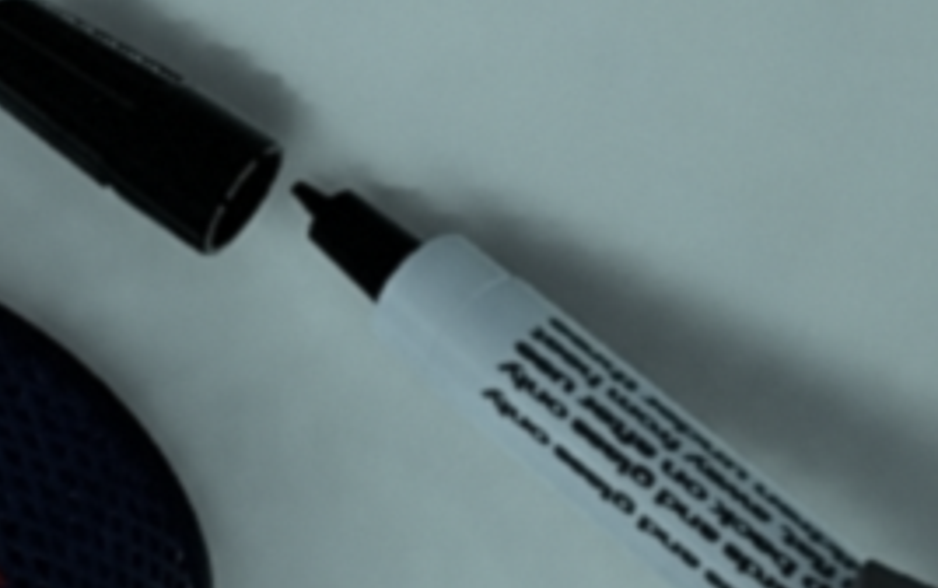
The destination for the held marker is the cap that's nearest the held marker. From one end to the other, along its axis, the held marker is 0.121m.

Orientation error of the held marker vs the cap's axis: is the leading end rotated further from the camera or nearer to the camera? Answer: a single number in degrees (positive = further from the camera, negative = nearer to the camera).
17
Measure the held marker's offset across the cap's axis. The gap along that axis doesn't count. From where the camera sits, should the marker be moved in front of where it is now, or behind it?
in front
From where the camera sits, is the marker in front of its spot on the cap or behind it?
behind
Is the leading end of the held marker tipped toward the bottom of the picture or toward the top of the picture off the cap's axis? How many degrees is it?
Up, 5°
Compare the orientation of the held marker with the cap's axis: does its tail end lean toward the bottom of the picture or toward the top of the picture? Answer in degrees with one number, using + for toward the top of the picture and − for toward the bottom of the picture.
-5
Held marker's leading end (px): [297, 187]
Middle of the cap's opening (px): [245, 200]
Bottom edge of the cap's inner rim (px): [212, 249]
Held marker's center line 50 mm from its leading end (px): [612, 445]
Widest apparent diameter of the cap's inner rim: 117 px
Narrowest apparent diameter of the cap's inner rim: 30 px
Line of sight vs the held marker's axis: 60°
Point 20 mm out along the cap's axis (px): [394, 299]
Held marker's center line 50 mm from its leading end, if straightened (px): [647, 422]
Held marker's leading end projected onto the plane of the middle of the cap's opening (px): [276, 173]
